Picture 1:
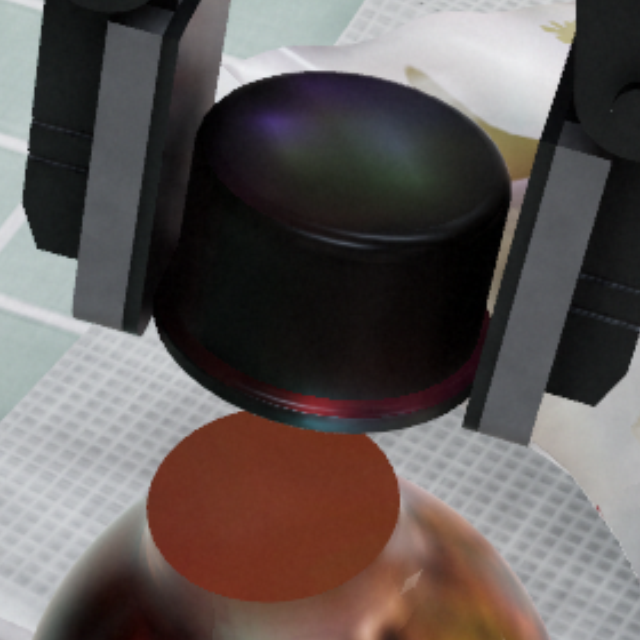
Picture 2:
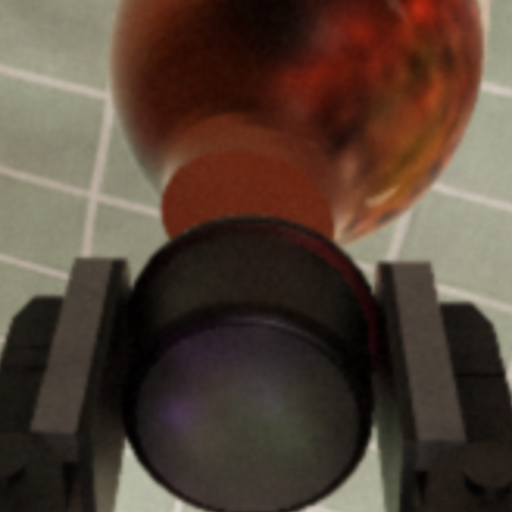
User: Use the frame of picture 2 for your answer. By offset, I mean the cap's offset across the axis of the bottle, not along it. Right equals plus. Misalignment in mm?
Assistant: 5 mm
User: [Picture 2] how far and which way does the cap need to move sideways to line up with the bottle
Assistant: 5 mm left
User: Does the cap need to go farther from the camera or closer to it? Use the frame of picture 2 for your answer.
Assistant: Farther from the camera, by 4 mm.
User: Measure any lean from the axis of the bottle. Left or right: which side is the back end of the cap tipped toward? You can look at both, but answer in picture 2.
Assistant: Right
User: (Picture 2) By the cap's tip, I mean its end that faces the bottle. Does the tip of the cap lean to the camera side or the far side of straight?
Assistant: It leans to the far side, by 14°.
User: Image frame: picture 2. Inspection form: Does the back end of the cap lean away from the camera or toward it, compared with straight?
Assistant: The back end leans 14° toward the camera.
